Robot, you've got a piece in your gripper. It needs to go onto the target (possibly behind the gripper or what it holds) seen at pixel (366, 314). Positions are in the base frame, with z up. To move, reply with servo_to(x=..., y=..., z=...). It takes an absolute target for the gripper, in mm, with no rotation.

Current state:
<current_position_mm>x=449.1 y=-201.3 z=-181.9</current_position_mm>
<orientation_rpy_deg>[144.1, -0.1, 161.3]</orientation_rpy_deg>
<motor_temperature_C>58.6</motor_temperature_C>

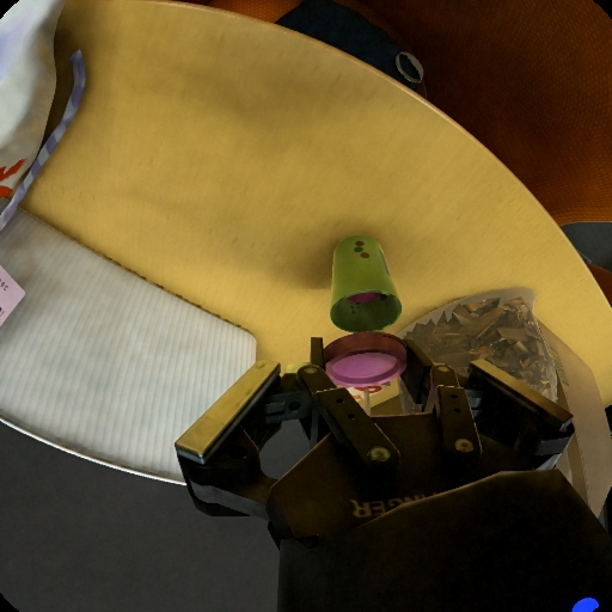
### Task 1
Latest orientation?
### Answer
[144.1, -0.1, 161.3]
